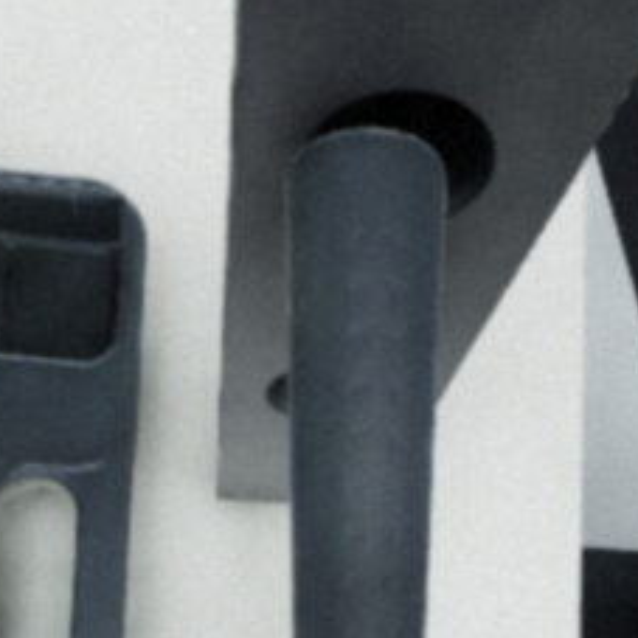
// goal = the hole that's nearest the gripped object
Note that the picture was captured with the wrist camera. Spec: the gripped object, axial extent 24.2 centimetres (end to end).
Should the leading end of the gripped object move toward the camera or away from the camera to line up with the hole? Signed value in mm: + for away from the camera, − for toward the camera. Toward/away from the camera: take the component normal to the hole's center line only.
2.9
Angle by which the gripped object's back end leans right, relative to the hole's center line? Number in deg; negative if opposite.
-1
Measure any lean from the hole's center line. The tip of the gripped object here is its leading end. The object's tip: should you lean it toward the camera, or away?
away
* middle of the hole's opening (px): (397, 169)
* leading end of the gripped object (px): (365, 169)
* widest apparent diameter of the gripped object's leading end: 158 px
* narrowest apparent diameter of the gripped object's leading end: 89 px
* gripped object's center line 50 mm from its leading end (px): (359, 528)
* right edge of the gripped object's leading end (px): (445, 167)
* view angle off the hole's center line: 51°
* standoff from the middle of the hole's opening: 2.1 mm
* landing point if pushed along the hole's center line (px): (365, 155)
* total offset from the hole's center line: 5.4 mm
